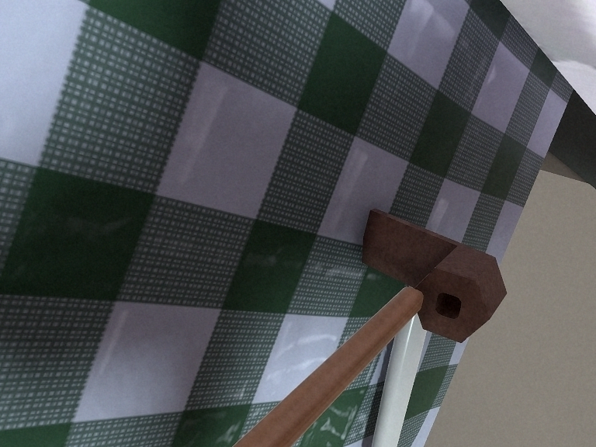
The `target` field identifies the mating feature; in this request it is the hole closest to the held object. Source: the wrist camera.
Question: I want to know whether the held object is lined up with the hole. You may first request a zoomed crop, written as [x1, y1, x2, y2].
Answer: [350, 220, 490, 360]
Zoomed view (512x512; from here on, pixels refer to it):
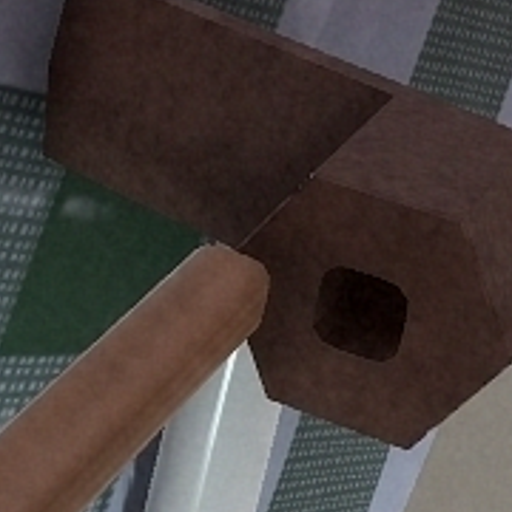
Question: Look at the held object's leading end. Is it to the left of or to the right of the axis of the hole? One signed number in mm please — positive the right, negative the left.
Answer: -8
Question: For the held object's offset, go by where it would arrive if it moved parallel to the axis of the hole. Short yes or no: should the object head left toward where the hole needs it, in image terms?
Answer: No
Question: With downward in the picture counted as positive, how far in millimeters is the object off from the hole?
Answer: -3 mm
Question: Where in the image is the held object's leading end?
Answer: (232, 282)
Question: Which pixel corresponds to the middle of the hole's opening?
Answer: (359, 314)
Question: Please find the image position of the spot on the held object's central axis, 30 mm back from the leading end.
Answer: (57, 455)
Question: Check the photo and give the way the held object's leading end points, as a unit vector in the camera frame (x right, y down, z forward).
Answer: [0.52, -0.26, 0.81]
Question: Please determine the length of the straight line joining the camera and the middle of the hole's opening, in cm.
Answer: 16.9 cm
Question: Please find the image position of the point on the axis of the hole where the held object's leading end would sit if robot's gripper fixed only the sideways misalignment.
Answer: (335, 342)
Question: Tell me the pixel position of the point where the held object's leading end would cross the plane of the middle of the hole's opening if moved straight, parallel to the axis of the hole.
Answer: (259, 256)
